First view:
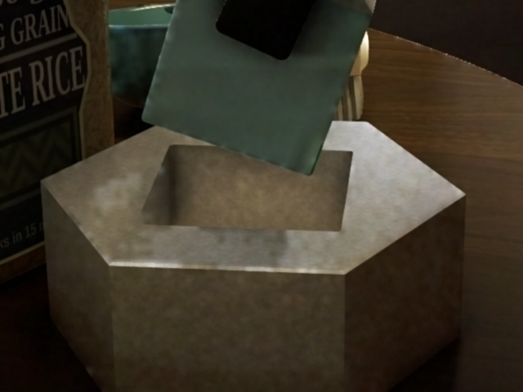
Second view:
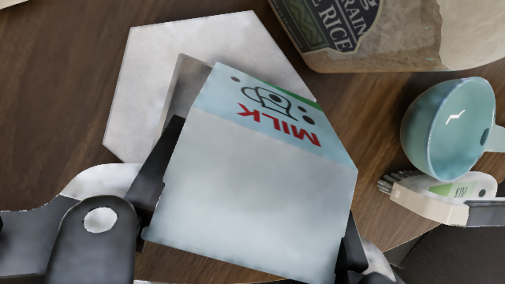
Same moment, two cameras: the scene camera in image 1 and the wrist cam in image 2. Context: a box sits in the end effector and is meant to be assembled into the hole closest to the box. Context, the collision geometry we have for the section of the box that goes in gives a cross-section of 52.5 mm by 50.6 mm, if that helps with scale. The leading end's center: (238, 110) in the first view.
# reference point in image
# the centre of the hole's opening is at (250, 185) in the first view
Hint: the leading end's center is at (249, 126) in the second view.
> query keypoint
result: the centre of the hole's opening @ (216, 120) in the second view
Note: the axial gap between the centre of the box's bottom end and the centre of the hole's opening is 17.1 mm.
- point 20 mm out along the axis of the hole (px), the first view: (249, 120)
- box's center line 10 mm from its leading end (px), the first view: (248, 81)
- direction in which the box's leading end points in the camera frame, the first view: [-0.29, 0.82, 0.50]
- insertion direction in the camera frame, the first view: [0.01, 0.91, 0.41]
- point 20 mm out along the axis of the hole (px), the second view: (218, 127)
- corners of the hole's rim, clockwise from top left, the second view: (178, 51), (279, 90), (246, 177), (150, 152)
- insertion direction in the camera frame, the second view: [-0.19, -0.26, 0.95]
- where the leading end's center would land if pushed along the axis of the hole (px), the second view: (244, 121)
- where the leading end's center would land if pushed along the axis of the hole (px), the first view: (240, 164)
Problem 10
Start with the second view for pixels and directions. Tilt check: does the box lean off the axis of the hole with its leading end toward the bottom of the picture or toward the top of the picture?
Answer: up
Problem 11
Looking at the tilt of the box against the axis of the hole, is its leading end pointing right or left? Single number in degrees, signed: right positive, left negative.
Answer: 11.1
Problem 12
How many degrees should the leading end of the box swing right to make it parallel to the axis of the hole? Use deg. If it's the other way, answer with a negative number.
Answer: -11.1
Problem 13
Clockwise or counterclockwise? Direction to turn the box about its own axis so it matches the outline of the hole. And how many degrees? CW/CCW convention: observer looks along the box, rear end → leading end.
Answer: 0.8° counterclockwise
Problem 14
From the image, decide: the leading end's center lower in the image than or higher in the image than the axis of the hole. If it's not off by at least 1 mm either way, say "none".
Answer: none
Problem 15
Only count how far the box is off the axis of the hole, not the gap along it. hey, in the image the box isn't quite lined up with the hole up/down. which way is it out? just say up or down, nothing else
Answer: down
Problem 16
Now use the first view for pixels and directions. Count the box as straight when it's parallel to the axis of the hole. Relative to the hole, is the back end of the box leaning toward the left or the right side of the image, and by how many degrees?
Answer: Toward the right side, 17.8 degrees
